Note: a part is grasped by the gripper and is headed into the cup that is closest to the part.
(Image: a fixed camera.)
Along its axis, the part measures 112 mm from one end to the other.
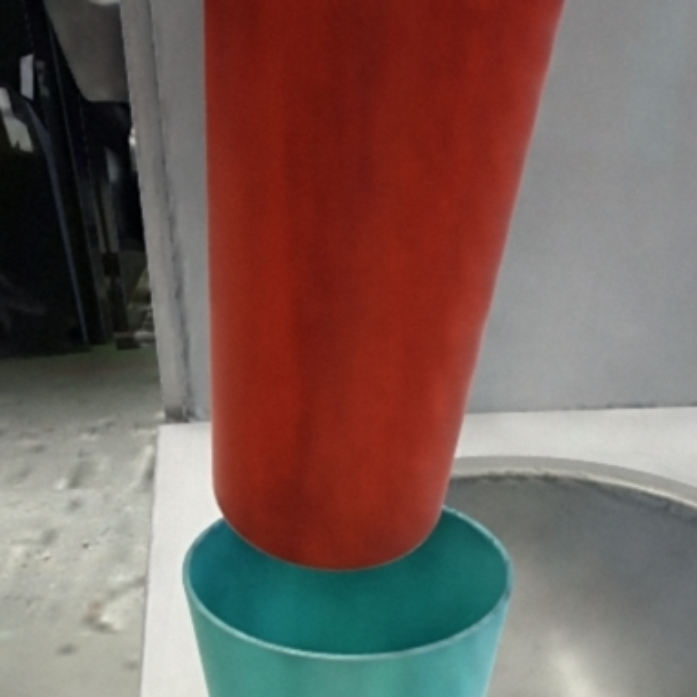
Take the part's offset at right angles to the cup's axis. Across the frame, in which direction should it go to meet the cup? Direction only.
right
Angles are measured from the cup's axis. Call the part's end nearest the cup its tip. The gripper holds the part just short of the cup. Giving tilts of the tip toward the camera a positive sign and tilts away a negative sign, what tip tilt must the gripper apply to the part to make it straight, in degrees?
+15°
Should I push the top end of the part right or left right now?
Left
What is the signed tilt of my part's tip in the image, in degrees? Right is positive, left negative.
-5°
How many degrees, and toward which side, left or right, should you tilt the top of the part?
5 degrees, left
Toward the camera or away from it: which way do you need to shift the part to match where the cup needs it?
Toward
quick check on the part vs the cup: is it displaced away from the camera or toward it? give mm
away from the camera, 7.9 mm
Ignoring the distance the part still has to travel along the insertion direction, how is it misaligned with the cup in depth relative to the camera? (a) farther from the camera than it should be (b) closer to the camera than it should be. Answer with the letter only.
a
